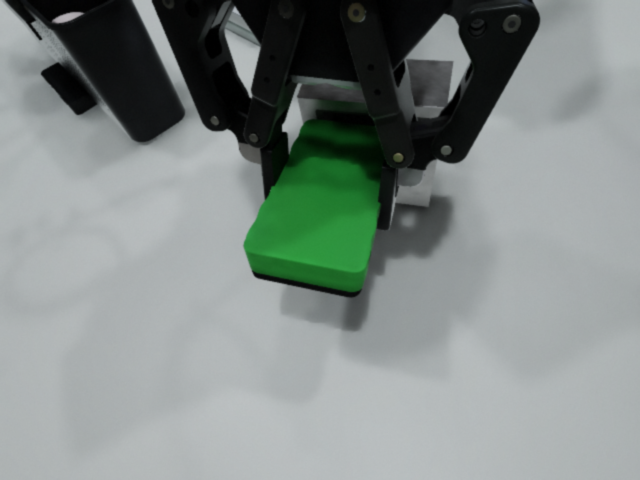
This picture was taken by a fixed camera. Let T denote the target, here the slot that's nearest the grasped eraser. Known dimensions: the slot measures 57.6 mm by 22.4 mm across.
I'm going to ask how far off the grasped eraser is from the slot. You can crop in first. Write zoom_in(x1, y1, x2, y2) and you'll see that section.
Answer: zoom_in(210, 90, 500, 380)
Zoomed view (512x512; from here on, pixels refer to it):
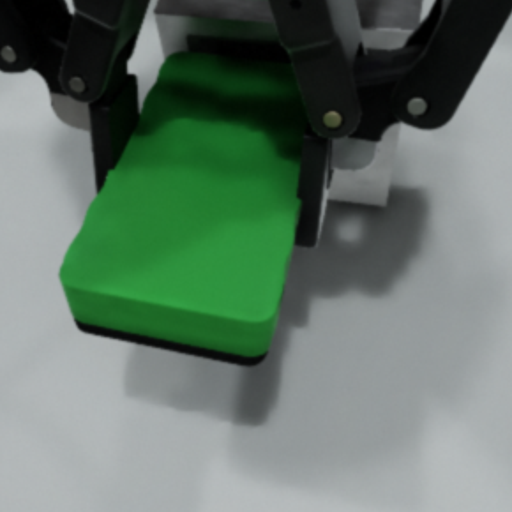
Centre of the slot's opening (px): [285, 70]
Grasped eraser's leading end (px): [249, 82]
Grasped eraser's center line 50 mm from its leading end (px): [212, 183]
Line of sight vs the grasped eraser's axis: 38°
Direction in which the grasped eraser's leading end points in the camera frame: [0.27, -0.75, 0.60]
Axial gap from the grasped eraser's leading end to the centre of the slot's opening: 3 mm
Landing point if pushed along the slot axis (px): [251, 75]
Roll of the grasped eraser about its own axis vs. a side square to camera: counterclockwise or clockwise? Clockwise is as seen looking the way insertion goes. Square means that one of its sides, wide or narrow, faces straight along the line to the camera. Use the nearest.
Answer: Counterclockwise
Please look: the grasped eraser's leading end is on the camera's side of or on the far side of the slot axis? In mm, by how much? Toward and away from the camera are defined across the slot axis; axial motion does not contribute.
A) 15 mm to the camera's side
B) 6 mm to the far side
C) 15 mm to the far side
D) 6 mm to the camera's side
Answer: B
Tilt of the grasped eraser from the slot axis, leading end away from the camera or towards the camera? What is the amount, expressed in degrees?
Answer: Away, 11°
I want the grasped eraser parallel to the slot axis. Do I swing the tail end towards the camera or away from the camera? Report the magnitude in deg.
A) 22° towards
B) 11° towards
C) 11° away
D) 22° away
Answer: C
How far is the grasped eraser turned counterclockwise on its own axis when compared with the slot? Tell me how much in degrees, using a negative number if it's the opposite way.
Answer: -2
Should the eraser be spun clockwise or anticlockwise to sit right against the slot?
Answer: anticlockwise
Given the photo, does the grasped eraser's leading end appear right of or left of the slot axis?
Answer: Left
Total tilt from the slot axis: 11°
